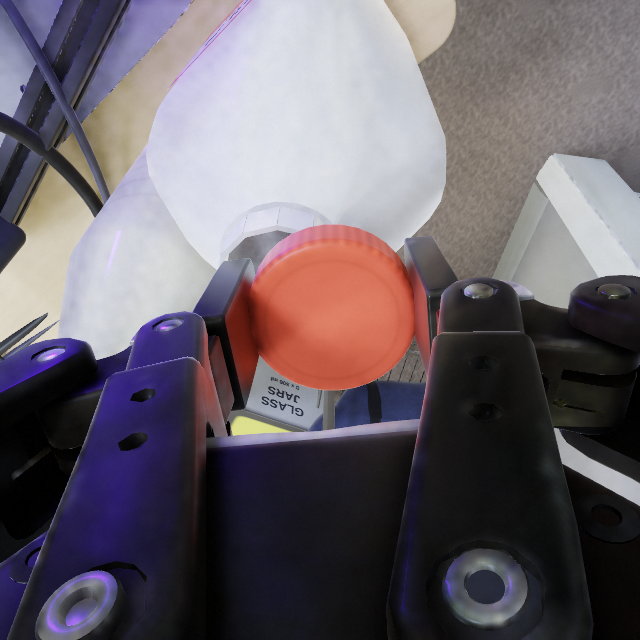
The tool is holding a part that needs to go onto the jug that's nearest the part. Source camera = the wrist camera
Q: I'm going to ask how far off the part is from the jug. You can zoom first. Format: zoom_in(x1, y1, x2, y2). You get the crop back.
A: zoom_in(170, 60, 550, 440)
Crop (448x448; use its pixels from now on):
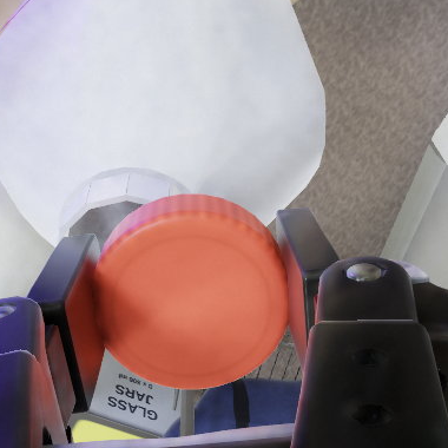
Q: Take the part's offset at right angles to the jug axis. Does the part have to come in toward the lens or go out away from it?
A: out
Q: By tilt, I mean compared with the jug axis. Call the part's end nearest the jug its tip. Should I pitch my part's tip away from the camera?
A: No.
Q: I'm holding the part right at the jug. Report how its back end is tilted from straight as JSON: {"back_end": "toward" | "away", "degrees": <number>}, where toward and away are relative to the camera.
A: {"back_end": "toward", "degrees": 13.4}
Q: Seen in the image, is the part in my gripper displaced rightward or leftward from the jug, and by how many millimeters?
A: Rightward, 13 mm
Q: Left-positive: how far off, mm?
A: -13 mm
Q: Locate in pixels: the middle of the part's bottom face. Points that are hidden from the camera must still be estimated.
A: x=190, y=281
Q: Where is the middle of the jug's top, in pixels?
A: x=130, y=261
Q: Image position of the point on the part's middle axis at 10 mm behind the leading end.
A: x=190, y=303
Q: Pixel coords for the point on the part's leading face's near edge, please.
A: x=200, y=191
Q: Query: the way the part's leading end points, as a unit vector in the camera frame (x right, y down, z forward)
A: [0.02, -0.48, 0.88]
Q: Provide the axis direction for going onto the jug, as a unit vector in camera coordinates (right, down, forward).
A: [0.03, -0.67, 0.74]
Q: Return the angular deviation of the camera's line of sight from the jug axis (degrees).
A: 38.2 deg
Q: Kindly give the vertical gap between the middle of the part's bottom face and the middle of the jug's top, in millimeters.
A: 7 mm
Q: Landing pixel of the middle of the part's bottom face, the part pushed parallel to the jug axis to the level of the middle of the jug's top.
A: x=191, y=261
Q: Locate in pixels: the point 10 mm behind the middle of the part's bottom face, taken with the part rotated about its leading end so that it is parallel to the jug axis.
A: x=190, y=312
